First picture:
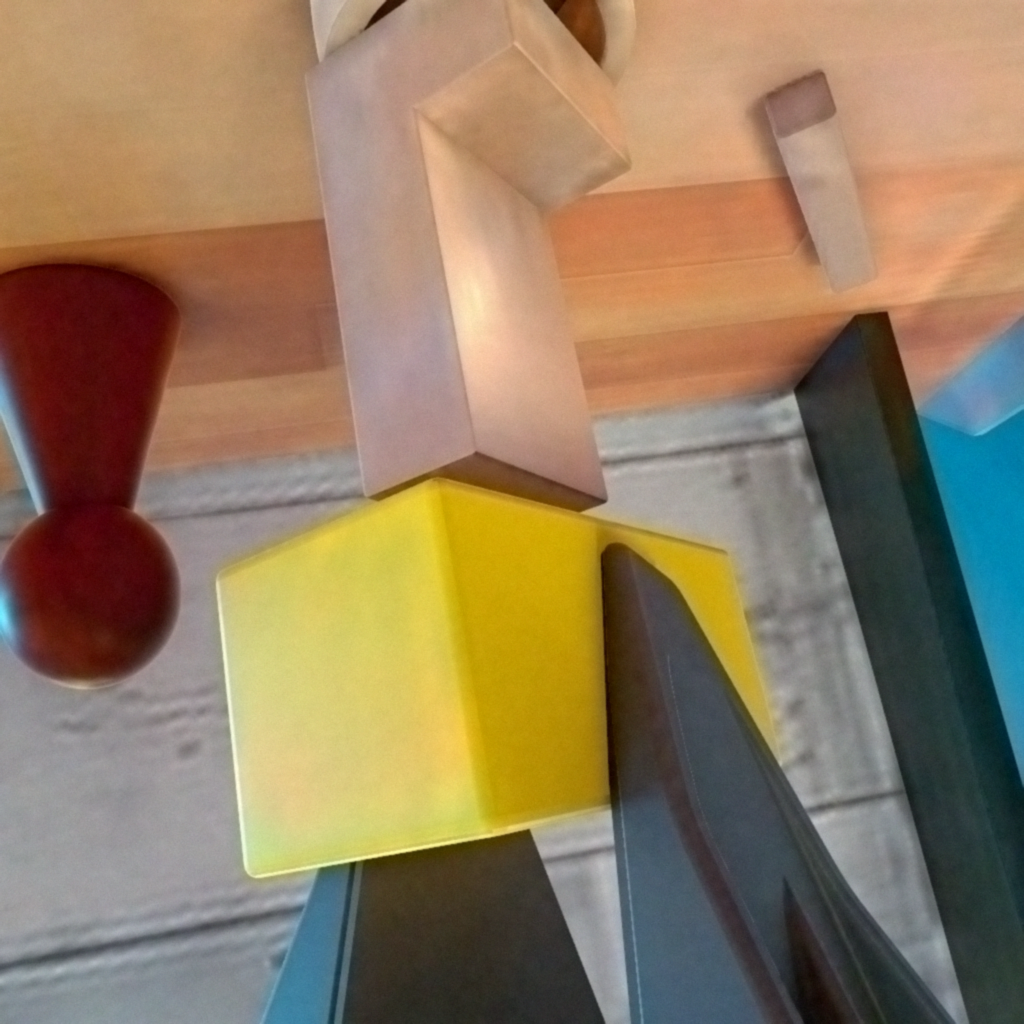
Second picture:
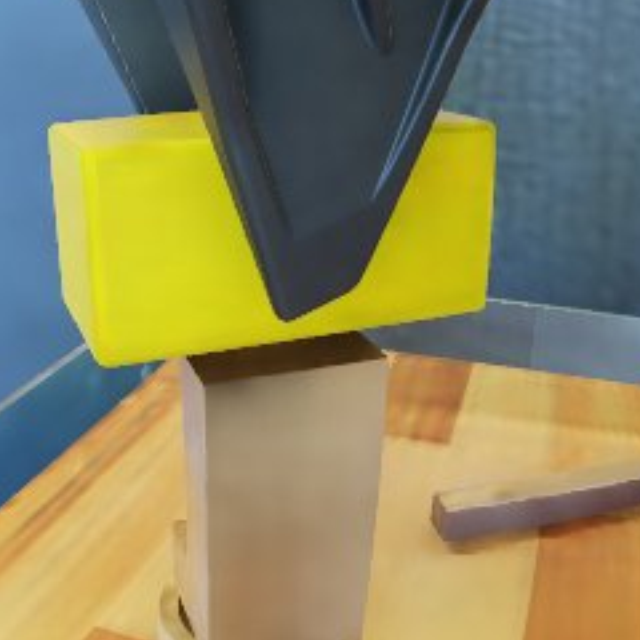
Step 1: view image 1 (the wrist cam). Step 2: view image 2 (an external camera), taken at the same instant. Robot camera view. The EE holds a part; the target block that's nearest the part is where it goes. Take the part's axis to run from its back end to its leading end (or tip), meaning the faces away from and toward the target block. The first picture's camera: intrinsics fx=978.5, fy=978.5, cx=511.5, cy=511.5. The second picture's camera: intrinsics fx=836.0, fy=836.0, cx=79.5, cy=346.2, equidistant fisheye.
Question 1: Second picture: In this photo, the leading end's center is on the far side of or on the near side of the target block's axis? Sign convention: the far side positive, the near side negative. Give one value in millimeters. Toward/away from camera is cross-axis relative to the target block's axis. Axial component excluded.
0.2
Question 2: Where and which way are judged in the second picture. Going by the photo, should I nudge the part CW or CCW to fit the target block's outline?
Nudge it 2.4° CW.
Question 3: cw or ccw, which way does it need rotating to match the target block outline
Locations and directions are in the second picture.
cw
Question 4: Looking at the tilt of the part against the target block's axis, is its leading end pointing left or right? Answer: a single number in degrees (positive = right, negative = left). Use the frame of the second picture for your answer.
-0.7
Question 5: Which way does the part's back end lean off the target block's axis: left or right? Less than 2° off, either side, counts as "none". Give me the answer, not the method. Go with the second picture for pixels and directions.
none
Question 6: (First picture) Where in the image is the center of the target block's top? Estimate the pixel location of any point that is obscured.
(499, 501)
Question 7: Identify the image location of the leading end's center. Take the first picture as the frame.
(508, 557)
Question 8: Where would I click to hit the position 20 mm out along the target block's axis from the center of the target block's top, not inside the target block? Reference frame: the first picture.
(530, 671)
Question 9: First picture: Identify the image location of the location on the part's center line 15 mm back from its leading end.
(533, 690)
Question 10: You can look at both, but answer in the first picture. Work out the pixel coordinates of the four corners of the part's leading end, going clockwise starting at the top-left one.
(207, 571), (437, 470), (730, 547), (548, 606)
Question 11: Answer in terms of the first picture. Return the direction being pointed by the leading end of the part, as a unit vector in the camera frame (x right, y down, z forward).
[-0.18, -0.94, 0.29]
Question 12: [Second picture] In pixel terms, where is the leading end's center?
(272, 305)
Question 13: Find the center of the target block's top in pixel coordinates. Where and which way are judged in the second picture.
(283, 350)
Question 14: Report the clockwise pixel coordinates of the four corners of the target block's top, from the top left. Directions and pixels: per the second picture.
(177, 345), (348, 320), (391, 355), (204, 385)
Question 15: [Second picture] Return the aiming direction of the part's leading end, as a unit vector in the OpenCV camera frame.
[0.08, 0.92, 0.38]
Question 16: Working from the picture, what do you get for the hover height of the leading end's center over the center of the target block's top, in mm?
7.3
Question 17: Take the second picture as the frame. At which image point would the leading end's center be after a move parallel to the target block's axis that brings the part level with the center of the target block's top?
(273, 349)
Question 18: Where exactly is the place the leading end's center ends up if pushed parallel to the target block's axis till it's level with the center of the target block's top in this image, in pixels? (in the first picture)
(497, 497)
